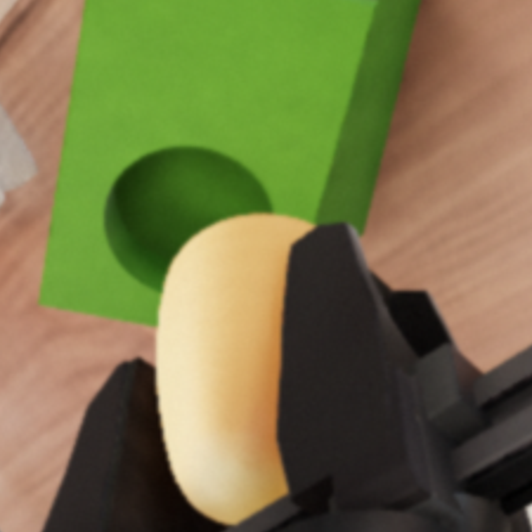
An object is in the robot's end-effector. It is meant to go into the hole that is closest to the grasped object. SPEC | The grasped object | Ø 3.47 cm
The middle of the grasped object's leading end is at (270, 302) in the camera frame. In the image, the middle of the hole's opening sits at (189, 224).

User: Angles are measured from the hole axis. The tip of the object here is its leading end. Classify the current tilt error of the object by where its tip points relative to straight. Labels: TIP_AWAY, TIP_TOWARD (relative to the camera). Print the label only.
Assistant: TIP_TOWARD
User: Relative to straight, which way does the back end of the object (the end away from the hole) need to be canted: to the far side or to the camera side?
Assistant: Camera side
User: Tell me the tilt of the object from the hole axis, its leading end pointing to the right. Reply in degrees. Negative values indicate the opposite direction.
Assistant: +5.5
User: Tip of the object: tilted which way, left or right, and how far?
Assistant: 5.5° to the right
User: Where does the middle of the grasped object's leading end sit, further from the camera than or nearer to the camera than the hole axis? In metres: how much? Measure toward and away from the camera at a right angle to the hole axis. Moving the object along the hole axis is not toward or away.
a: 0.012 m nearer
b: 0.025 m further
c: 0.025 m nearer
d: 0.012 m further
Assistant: a
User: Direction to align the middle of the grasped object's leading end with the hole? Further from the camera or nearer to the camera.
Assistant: Further
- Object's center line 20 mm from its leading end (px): (256, 380)
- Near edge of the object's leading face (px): (280, 211)
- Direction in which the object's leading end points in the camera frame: [0.06, -0.48, 0.88]
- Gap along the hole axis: 0.050 m
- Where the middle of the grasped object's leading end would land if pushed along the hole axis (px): (270, 180)
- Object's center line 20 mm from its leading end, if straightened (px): (270, 374)
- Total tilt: 6.7 degrees
